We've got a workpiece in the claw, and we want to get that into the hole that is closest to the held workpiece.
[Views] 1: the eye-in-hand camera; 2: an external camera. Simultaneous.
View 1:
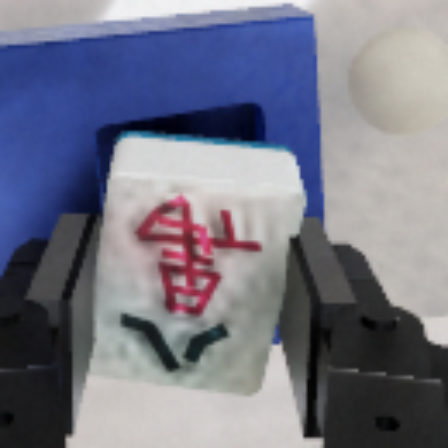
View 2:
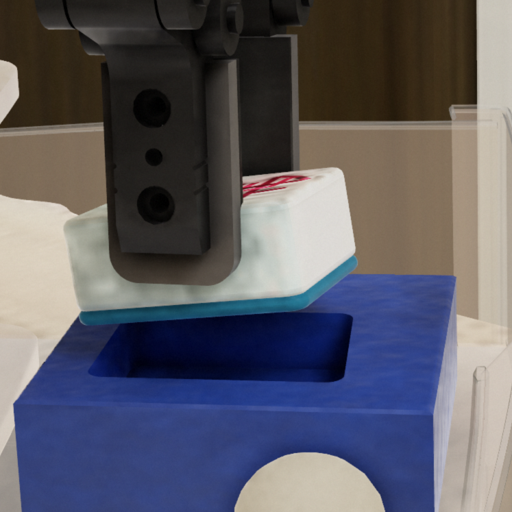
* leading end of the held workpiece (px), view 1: [189, 234]
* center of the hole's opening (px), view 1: [187, 216]
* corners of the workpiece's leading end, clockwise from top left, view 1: [118, 119], [296, 145], [253, 336], [91, 315]
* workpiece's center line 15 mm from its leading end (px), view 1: [189, 277]
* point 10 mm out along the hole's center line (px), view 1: [192, 234]
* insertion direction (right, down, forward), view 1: [-0.10, -0.23, 0.97]
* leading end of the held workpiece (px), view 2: [225, 296]
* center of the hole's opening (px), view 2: [228, 343]
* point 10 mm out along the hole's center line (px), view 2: [226, 291]
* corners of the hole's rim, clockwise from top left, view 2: [128, 309], [361, 313], [341, 382], [84, 376]
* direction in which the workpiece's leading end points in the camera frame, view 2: [0.16, 0.98, 0.14]
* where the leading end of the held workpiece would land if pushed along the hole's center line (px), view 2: [227, 342]
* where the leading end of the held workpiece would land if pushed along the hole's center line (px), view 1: [185, 217]

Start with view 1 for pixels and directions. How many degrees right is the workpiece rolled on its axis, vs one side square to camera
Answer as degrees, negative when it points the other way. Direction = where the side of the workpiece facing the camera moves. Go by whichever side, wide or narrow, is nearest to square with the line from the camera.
+9

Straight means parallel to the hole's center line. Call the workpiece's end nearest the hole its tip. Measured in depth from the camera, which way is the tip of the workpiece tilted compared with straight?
Toward the camera

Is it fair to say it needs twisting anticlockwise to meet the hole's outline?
Yes

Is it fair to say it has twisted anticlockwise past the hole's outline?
No
